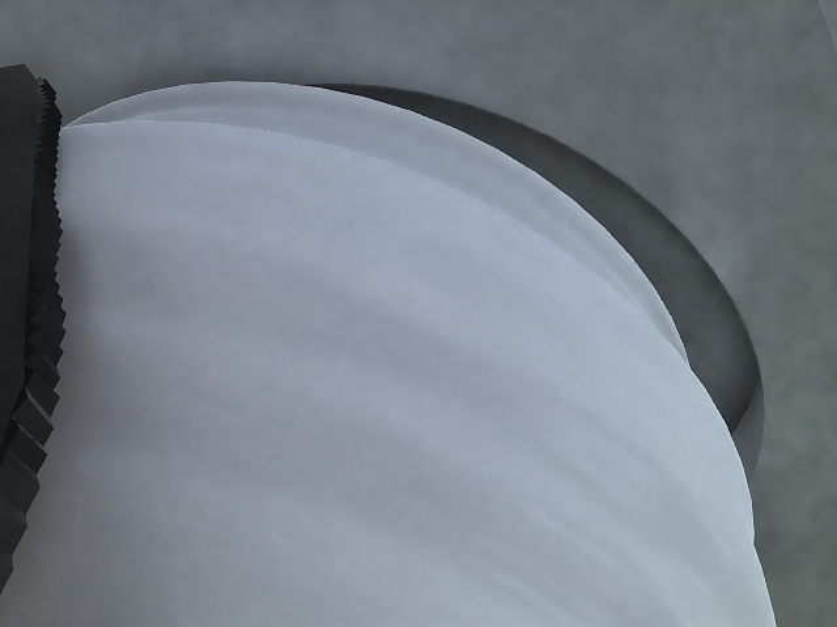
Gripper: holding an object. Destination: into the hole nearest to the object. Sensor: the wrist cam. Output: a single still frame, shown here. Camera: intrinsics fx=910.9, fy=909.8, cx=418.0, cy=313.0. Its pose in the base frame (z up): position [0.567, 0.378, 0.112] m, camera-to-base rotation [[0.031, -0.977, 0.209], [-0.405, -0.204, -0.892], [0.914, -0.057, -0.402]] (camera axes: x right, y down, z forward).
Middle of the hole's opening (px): (399, 399)
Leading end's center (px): (327, 397)
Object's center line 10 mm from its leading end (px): (287, 503)
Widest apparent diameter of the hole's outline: 704 px
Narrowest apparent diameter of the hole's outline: 474 px
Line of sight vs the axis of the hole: 49.3°
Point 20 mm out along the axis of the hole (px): (323, 582)
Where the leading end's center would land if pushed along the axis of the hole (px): (373, 305)
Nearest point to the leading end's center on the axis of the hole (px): (360, 492)

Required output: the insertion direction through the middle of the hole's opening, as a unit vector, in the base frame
[0.78, -0.63, 0.00]

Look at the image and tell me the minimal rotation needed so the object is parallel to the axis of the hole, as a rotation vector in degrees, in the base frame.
[-2, -3, -3]

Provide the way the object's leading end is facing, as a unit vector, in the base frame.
[0.81, -0.59, -0.07]

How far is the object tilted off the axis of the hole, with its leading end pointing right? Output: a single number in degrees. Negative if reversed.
-4.5

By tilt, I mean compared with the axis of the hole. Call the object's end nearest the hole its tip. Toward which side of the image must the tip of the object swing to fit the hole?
Right

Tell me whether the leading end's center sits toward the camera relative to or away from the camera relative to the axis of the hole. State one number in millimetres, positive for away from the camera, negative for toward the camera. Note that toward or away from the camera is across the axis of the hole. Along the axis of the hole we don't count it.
-10

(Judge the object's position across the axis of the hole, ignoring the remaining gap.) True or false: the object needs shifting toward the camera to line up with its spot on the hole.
False

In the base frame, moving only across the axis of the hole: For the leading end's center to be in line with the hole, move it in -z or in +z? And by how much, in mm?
1 mm -z
